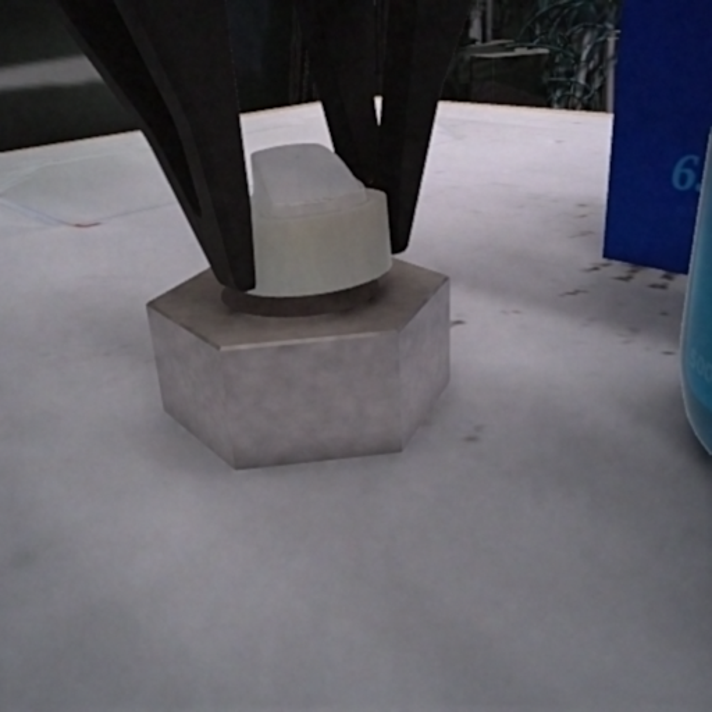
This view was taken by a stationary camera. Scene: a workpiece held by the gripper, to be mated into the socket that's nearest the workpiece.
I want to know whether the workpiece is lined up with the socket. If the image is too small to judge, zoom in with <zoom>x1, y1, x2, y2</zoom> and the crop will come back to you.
<zoom>60, 80, 410, 430</zoom>
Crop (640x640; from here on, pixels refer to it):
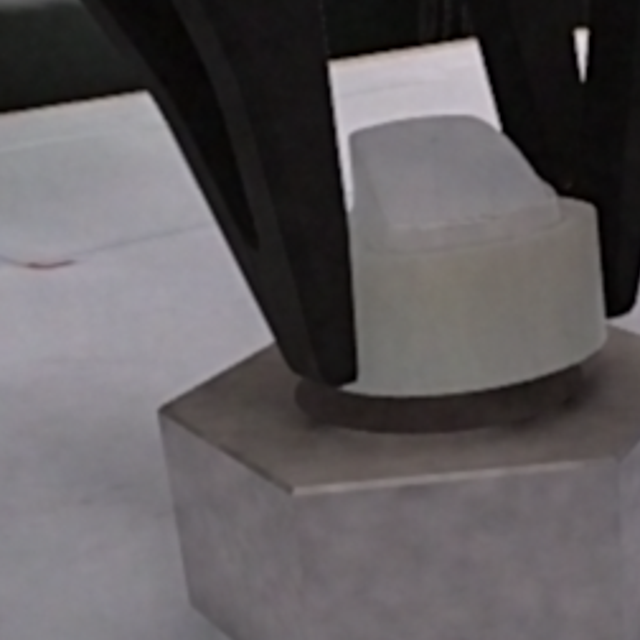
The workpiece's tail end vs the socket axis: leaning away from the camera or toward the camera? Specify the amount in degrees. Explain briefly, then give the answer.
Leading end at (465, 352)
20 mm back along its center line: (439, 170)
If it were straight, that would be at (451, 171)
The difference has a component of 2.2 px away from the camera
At about 1.91 px/mm, that's 2.2 / 1.91 = 1.2 mm
Its tail end leans asin(1.2 / 20) = 3° that way, so its leading end points toward the camera
Answer: Away, 3 degrees
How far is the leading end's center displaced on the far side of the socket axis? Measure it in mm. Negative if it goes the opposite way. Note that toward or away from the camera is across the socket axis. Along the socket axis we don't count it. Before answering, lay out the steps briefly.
Leading end at (465, 352), socket at (439, 380)
Gap along the axis ≈ 4.8 mm
Pushed straight in, it lands at (468, 393)
Its miss has a component of 15.0 px toward the camera
Scale that way ≈ 2.96 px/mm
Offset = 15.0 / 2.96 = 5.1 mm
Answer: -5.1
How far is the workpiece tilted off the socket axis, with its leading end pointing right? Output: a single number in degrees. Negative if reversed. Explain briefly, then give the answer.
Leading end at (465, 352)
20 mm back along its center line: (439, 170)
If it were straight, that would be at (451, 171)
The difference has a component of 12.6 px left
At about 9.46 px/mm, that's 12.6 / 9.46 = 1.3 mm
Its tail end leans asin(1.3 / 20) = 4° that way, so its leading end points right
Answer: 4
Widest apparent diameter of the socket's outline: 289 px
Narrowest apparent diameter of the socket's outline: 97 px
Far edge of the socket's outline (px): (436, 336)
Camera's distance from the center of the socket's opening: 16.7 cm
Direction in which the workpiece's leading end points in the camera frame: [0.12, 0.92, 0.36]
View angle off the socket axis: 71 degrees
